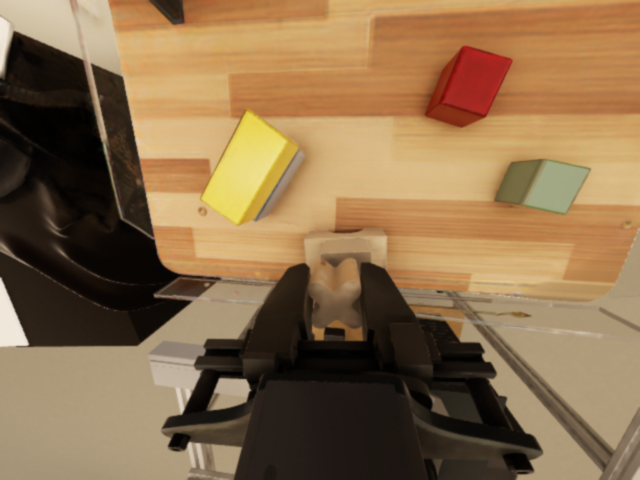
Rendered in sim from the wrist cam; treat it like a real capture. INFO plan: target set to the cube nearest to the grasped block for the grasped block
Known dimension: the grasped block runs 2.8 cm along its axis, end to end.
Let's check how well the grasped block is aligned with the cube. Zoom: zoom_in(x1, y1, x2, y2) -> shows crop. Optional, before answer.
zoom_in(280, 200, 400, 320)
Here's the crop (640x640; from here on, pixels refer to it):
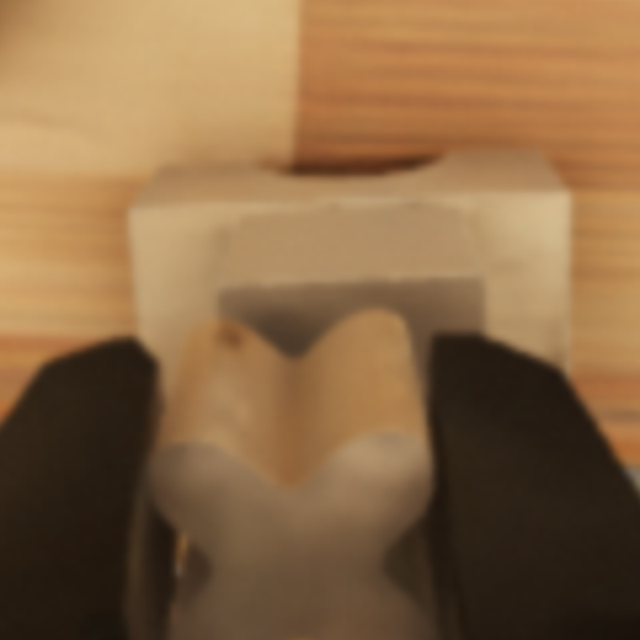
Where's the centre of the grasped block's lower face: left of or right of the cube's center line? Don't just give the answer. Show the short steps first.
Leading end at [300, 420], cube at [354, 399]
Gap along the axis ≈ 9.7 mm
Pushed straight on, it lands at [303, 383]
Its miss has a component of 51.5 px left
Scale that way ≈ 8.71 px/mm
Offset = 51.5 / 8.71 = 5.9 mm
Answer: Left
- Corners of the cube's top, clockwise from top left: [213, 283], [487, 272], [491, 511], [232, 515]
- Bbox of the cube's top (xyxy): [213, 272, 491, 515]
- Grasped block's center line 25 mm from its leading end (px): [296, 547]
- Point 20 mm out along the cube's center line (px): [355, 484]
